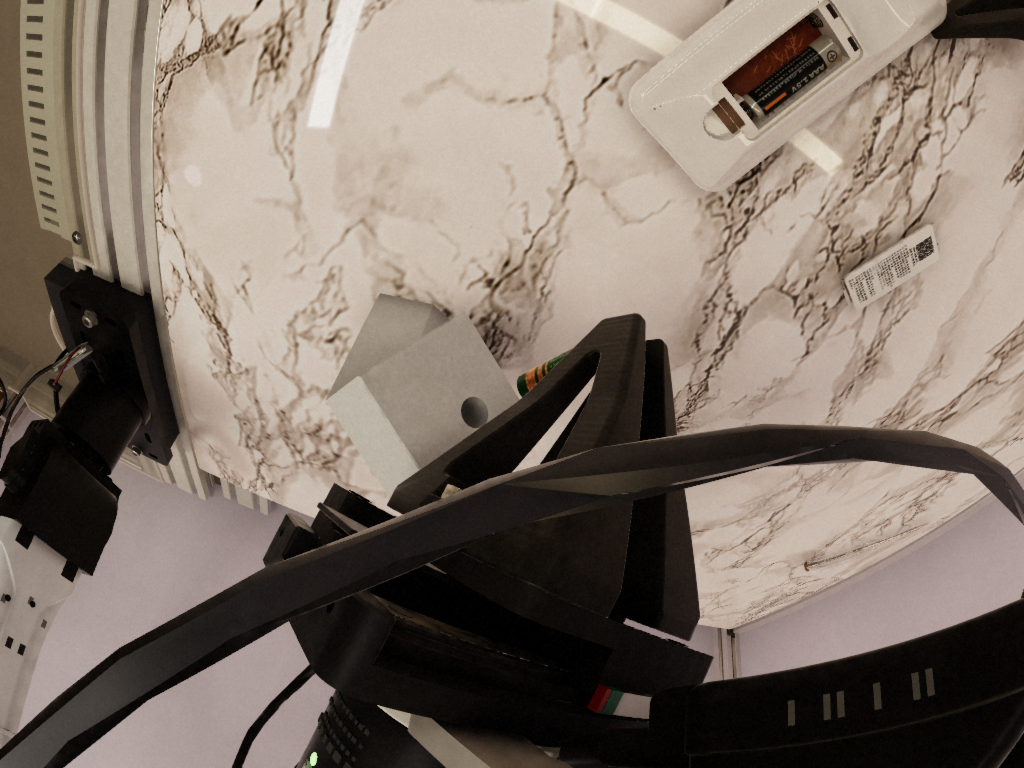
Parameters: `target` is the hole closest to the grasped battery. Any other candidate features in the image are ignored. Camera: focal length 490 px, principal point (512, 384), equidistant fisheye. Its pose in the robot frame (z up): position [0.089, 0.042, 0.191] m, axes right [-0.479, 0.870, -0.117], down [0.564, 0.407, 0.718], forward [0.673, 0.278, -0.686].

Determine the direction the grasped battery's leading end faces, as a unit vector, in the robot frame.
[0.95, -0.28, -0.10]
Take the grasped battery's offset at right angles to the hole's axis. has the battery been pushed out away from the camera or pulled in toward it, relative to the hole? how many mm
pushed out away from the camera, 2 mm
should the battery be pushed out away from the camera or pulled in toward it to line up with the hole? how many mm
pulled in toward the camera, 2 mm
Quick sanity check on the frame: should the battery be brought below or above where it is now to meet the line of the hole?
Below
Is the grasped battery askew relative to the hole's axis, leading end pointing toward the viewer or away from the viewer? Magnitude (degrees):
toward, 11°
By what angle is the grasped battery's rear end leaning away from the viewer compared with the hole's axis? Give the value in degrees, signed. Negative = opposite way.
+11
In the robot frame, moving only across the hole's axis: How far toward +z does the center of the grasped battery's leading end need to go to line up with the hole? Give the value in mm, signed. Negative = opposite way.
+3
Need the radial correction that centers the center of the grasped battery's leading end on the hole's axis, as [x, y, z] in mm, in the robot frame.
[0.7, -0.3, 2.5]
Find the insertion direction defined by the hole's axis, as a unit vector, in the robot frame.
[0.93, -0.21, -0.30]
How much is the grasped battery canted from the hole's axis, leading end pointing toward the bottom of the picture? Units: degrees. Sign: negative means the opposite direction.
+5
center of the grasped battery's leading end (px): (525, 389)
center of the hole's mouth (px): (474, 412)
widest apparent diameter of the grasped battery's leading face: 31 px
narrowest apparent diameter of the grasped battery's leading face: 19 px
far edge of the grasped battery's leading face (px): (534, 387)
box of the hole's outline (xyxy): [461, 396, 488, 428]
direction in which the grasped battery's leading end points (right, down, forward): [-0.69, 0.35, 0.63]
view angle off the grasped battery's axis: 52°
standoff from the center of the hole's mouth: 29 mm
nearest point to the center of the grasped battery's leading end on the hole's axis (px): (522, 396)
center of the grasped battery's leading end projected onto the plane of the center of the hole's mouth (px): (477, 406)
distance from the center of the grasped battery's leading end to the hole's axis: 3 mm
